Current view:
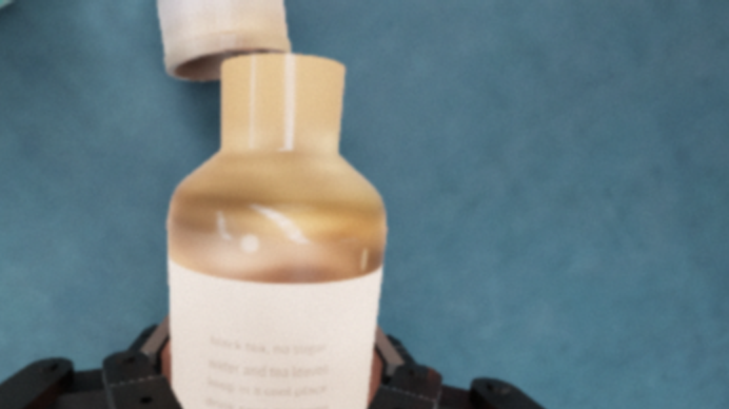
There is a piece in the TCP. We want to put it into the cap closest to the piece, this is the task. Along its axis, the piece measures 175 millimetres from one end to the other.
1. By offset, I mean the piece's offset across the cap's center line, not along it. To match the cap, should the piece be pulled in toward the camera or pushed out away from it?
Pushed out
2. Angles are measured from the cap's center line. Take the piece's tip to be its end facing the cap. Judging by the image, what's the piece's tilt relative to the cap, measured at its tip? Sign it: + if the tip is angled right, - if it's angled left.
9°
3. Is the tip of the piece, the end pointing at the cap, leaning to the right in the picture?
Yes
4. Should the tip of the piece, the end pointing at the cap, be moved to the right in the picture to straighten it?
No
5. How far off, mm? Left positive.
-16 mm
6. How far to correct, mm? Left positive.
16 mm
